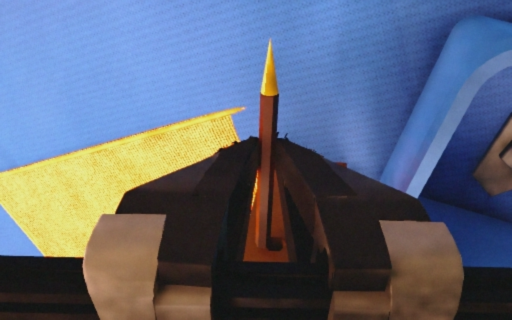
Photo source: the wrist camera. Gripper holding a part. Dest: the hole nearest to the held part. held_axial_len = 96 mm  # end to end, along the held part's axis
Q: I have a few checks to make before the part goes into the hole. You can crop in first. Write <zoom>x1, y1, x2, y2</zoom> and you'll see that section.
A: <zoom>220, 190, 320, 290</zoom>
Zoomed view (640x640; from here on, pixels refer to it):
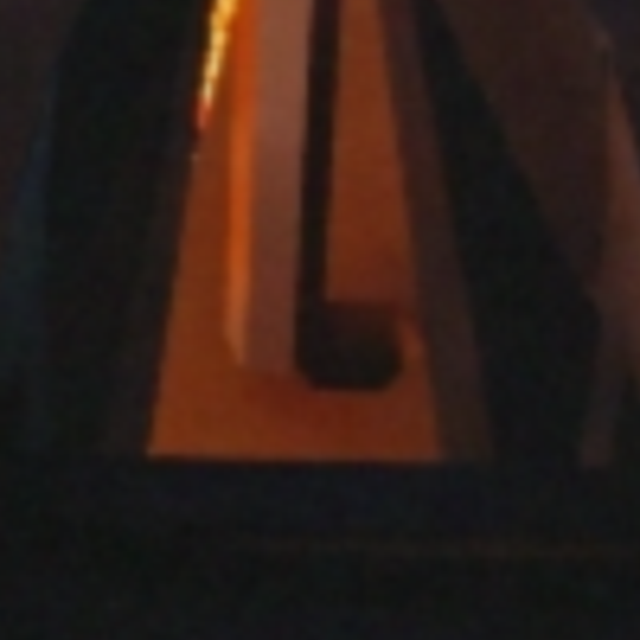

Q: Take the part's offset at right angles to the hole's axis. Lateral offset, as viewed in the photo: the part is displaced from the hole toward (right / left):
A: Left

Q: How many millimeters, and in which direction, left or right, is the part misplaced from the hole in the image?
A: 5.9 mm, left

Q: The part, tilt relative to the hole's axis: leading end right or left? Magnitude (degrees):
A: Left, 9°

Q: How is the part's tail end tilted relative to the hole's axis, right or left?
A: Right

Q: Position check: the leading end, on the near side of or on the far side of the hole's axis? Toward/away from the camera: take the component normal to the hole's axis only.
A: Near side
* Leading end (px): (273, 347)
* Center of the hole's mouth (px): (354, 345)
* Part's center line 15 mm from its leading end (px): (281, 190)
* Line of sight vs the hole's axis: 46°
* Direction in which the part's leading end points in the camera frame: [-0.03, 0.84, 0.54]
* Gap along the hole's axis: 0.21 cm
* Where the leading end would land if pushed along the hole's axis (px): (276, 368)
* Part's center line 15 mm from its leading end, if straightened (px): (249, 191)
